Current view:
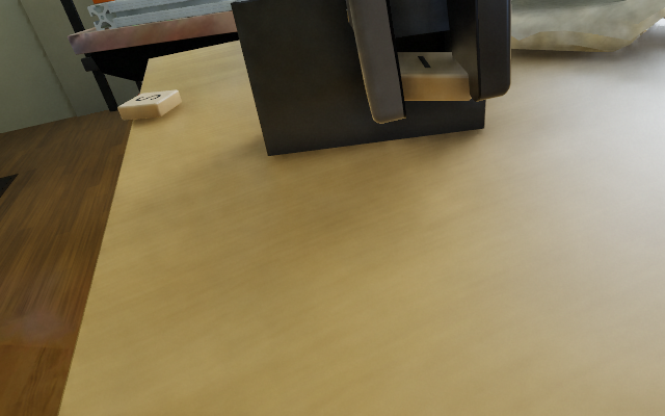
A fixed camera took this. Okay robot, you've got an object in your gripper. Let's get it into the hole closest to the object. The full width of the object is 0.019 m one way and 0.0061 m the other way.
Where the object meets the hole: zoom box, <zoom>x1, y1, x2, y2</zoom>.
<zoom>330, 0, 500, 170</zoom>
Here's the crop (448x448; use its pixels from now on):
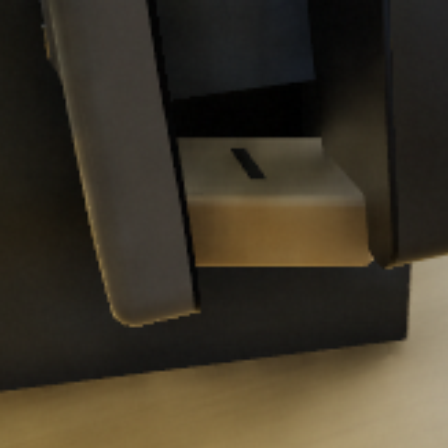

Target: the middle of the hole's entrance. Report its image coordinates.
(219, 137)

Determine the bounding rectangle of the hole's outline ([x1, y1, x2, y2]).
[106, 76, 330, 196]

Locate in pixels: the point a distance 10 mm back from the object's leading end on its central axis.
(244, 199)

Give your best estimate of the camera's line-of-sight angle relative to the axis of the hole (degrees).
15

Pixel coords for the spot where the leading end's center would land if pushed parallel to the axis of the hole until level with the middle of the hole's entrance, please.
(221, 163)

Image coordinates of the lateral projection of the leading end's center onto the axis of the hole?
(222, 142)

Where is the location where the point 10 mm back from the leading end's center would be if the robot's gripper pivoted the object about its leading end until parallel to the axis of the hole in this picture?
(243, 194)

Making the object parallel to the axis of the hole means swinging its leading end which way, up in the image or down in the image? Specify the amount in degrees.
3° down

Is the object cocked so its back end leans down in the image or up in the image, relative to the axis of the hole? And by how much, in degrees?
3° down

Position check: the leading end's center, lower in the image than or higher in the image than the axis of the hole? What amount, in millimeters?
2.4 mm lower

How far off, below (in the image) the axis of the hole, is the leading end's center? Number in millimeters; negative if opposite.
2.4

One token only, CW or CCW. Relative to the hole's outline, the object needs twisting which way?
CCW

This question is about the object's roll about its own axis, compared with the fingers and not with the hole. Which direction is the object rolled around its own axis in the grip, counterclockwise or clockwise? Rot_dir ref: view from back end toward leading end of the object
Clockwise

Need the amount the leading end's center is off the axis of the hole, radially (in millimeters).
2.5
